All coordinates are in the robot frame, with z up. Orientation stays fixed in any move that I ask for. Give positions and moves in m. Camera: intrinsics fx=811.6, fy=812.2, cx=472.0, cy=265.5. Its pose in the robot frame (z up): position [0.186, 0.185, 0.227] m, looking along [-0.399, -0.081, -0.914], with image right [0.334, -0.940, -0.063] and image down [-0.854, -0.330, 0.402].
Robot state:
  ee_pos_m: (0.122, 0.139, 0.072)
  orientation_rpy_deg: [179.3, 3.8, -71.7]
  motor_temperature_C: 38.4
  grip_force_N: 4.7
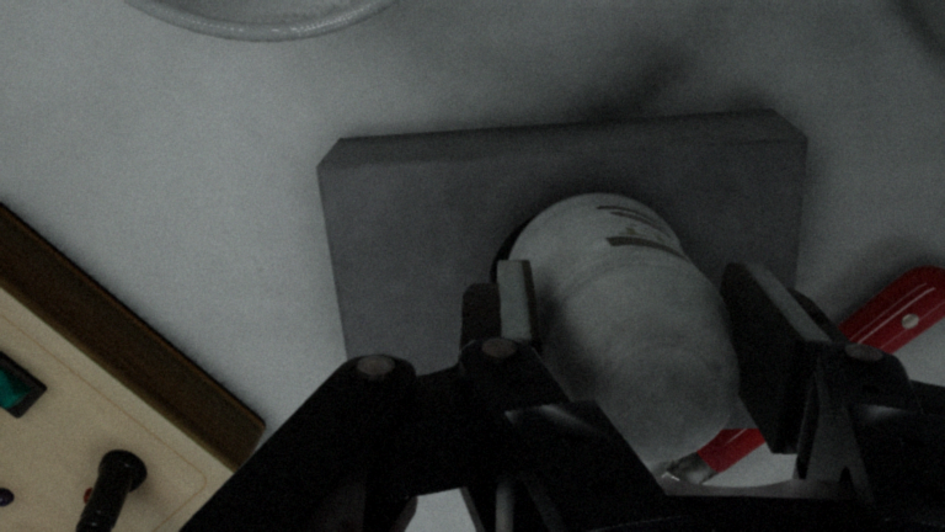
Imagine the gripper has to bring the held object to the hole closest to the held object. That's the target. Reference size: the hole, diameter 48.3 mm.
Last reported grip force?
4.7 N
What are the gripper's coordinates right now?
(0.122, 0.139, 0.072)
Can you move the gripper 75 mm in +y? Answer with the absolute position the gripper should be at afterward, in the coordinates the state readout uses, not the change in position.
(0.122, 0.214, 0.072)
